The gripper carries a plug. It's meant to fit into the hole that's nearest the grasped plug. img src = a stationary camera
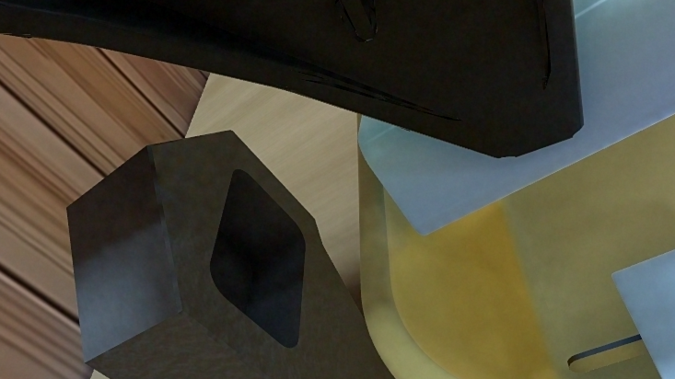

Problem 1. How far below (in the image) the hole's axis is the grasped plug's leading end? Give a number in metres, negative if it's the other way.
-0.005
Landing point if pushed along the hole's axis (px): x=252, y=236
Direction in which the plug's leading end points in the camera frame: [-0.78, 0.41, 0.48]
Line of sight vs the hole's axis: 60.3°

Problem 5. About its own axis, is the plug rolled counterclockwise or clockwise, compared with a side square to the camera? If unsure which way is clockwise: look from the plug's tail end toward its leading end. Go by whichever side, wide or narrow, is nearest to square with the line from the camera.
Counterclockwise
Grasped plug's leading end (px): x=394, y=154

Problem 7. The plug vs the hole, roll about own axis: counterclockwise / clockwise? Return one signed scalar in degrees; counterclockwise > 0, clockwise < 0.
-9.8

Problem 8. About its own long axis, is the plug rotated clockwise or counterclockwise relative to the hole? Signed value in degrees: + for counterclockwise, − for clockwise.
-9.8
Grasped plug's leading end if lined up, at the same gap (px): x=406, y=175
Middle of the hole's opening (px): x=264, y=253

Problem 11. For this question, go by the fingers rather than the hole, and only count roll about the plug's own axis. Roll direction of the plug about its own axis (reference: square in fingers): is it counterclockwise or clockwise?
Clockwise

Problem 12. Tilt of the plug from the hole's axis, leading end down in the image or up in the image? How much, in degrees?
0.3° down

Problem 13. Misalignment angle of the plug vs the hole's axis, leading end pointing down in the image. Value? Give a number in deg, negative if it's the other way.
0.3

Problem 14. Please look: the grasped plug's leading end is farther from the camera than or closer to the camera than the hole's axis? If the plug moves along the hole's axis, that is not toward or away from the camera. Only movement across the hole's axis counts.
Closer
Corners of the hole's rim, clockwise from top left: x=235, y=160, x=306, y=233, x=297, y=358, x=205, y=281
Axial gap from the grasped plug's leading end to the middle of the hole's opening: 0.037 m
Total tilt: 0.4°
